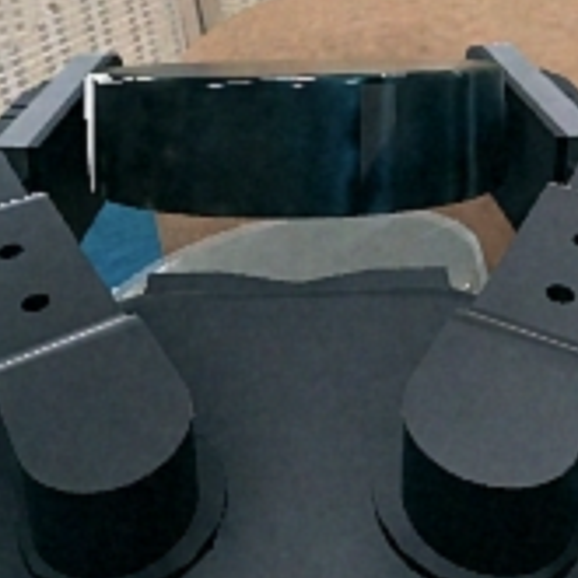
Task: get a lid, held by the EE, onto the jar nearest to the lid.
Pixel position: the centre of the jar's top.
(283, 275)
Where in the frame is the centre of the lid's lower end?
(296, 174)
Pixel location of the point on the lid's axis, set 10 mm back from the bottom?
(295, 111)
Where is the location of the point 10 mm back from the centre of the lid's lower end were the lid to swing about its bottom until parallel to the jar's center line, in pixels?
(283, 113)
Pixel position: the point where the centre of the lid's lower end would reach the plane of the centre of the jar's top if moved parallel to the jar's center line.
(310, 240)
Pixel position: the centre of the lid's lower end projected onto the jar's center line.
(267, 203)
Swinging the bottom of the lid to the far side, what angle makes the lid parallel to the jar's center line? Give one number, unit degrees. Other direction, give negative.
5
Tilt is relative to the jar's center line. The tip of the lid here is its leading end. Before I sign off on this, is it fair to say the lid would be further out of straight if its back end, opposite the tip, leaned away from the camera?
Yes
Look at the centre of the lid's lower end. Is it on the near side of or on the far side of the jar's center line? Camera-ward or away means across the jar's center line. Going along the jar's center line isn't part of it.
far side
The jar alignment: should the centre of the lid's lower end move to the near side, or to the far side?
near side
